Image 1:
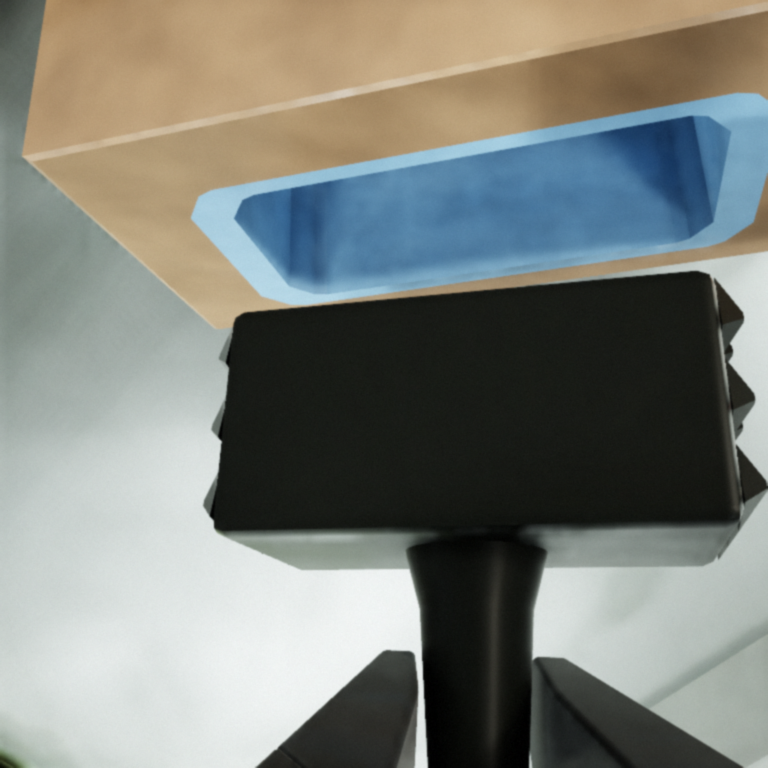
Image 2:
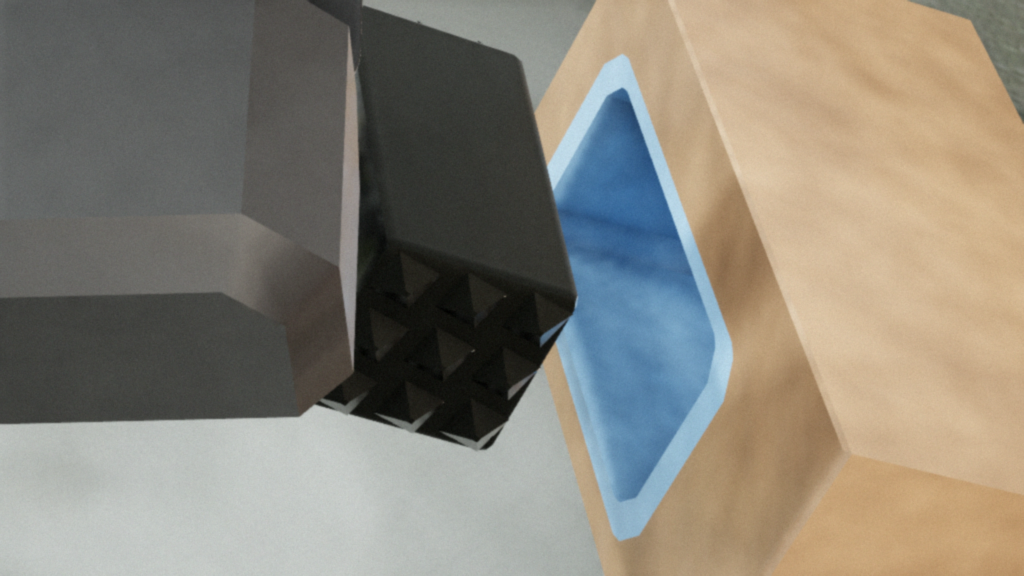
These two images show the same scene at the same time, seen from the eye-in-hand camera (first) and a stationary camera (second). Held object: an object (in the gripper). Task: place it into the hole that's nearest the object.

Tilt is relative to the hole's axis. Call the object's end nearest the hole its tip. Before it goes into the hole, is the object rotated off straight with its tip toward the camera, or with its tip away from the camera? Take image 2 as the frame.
It's rotated with its tip toward the camera.
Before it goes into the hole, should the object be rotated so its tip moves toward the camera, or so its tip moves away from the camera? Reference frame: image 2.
It should be rotated so its tip moves away from the camera.
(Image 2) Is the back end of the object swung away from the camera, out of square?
Yes
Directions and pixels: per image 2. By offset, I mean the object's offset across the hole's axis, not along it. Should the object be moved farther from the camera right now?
No
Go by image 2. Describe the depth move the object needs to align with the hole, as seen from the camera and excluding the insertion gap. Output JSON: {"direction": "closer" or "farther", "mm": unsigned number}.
{"direction": "closer", "mm": 1.1}
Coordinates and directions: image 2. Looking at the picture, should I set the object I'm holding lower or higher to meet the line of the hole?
lower
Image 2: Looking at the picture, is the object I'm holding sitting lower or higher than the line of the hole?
higher
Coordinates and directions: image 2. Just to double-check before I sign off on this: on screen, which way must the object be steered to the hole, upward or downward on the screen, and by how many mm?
Downward, 1.4 mm
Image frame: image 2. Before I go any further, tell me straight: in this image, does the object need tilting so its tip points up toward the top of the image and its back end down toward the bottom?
Yes
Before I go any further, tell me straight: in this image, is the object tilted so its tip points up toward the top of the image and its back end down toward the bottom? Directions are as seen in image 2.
No
